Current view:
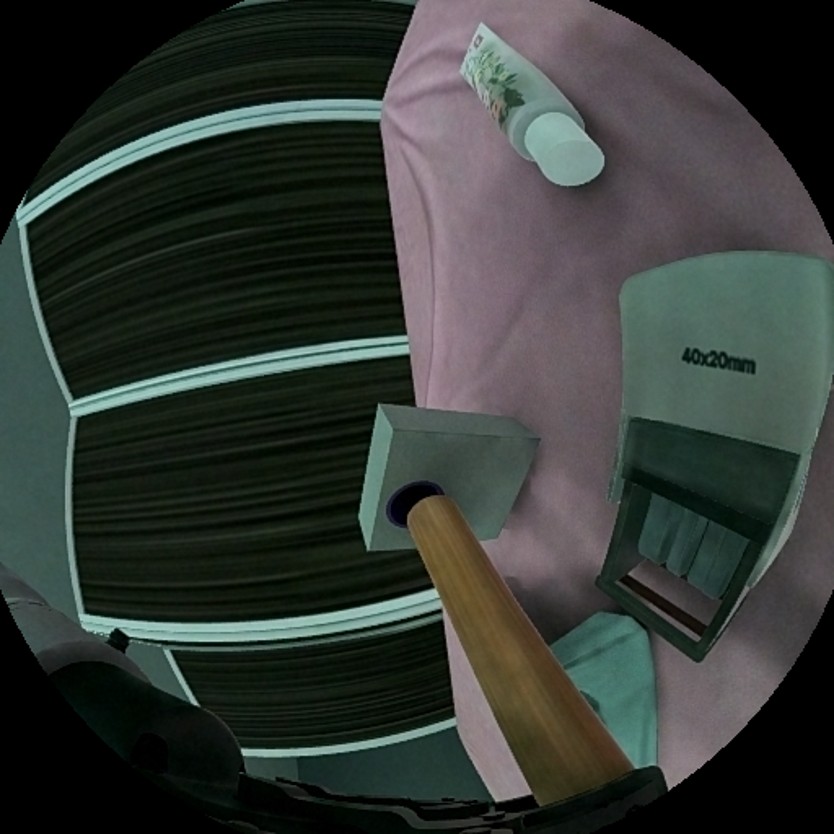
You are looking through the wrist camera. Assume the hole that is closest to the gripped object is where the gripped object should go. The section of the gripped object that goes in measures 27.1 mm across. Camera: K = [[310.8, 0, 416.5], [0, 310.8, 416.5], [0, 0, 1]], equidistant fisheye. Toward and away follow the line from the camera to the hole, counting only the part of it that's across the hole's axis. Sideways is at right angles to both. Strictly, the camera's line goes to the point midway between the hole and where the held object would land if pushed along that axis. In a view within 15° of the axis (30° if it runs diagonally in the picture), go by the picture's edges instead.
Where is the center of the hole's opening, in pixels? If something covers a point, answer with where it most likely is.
[416, 506]
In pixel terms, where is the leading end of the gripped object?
[431, 514]
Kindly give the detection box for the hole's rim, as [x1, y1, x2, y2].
[390, 484, 441, 525]
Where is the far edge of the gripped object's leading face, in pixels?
[439, 529]
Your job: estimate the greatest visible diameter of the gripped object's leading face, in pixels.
52
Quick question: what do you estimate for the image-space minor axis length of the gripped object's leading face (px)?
35
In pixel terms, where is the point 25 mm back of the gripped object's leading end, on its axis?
[449, 548]
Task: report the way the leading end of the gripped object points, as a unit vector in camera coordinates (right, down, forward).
[-0.29, -0.40, 0.87]
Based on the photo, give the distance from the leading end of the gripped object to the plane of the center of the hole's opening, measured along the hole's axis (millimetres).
8.5
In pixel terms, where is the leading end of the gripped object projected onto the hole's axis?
[421, 516]
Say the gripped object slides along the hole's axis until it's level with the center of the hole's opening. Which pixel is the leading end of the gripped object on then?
[426, 503]
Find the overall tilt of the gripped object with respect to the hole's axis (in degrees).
1
